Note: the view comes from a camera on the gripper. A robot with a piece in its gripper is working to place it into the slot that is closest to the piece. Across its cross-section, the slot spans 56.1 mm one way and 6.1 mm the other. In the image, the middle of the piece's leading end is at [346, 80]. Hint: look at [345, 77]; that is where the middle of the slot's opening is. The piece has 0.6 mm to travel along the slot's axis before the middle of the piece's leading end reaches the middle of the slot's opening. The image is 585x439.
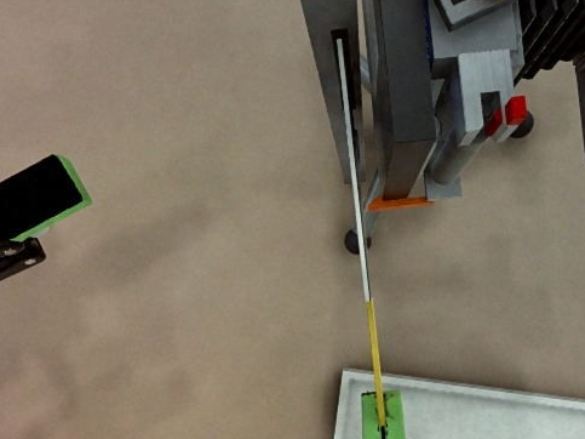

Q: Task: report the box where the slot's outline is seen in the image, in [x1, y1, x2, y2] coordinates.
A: [330, 27, 356, 111]

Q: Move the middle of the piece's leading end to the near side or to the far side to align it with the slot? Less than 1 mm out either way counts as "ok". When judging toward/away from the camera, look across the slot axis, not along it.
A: Near side

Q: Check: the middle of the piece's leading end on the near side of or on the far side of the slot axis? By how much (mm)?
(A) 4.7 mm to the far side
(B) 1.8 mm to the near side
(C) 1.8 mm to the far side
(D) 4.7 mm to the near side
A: C

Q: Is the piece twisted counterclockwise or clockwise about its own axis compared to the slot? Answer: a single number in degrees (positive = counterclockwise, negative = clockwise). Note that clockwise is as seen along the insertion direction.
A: +0.9

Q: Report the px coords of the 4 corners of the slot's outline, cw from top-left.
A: [330, 30], [349, 27], [356, 109], [343, 111]

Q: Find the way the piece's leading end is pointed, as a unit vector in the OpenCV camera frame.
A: [-0.11, -0.99, 0.02]

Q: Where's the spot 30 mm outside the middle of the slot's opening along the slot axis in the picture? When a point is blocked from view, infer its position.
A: [353, 152]

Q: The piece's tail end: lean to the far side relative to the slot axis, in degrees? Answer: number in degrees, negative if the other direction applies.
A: -0.2

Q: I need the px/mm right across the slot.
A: 2.5

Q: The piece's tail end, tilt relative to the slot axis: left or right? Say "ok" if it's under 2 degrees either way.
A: ok

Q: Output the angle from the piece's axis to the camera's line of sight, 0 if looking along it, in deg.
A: 60.9 degrees

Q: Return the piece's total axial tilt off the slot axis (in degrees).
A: 0.3 degrees
